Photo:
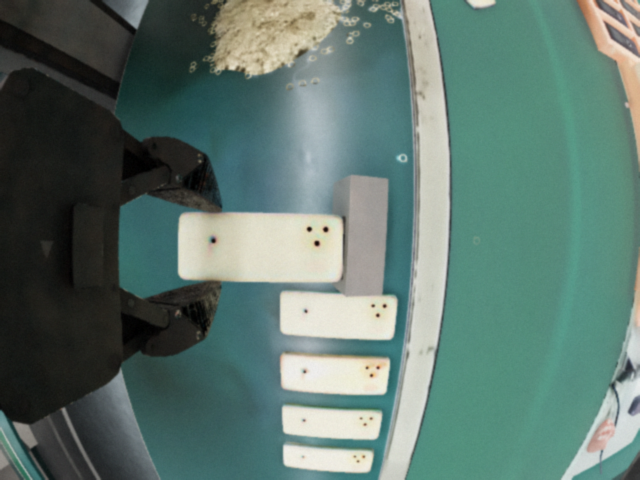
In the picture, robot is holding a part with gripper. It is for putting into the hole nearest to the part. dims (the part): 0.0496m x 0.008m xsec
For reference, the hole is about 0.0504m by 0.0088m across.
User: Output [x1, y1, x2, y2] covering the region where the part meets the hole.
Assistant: [150, 60, 440, 350]
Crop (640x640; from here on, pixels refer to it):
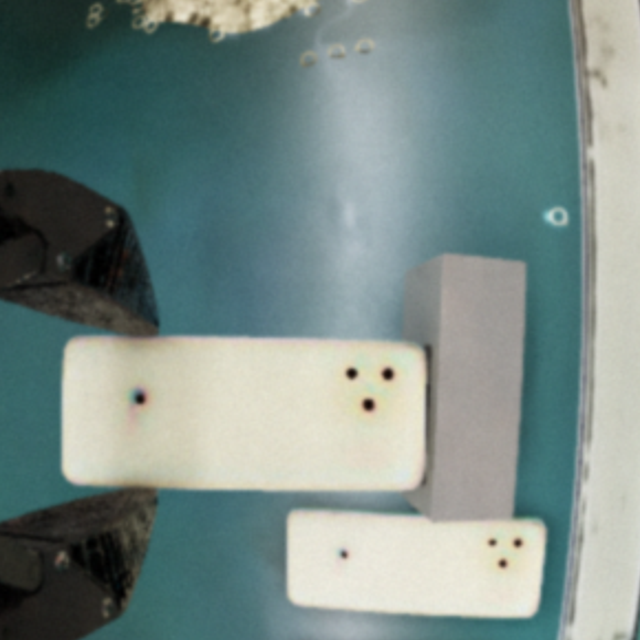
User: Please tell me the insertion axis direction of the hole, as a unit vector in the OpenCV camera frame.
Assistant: [0.97, 0.02, 0.22]
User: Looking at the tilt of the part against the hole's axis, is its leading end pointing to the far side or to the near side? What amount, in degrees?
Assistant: Near side, 4 degrees
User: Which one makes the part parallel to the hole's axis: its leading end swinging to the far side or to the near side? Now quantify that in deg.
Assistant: Far side, 4 degrees
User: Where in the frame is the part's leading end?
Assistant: (424, 416)
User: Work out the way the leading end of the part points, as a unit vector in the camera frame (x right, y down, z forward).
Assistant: [0.99, 0.02, 0.16]
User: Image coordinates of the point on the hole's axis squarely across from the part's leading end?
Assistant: (417, 416)
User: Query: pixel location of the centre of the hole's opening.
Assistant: (425, 416)
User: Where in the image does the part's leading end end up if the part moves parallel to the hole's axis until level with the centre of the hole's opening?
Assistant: (431, 416)
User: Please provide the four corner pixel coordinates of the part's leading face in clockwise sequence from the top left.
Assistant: (422, 350), (427, 348), (425, 484), (420, 481)
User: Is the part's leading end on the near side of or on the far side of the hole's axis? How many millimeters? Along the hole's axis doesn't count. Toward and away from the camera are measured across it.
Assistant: Can't tell exactly from this view: probably between 12.0 mm to the near side and 1.0 mm to the near side. I'd look again from closer, or from another side.
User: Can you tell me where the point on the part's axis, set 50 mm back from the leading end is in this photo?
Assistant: (274, 414)
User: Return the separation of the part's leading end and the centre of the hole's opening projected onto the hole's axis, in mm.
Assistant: 2.7 mm
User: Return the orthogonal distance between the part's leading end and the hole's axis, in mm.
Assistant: 7.4 mm
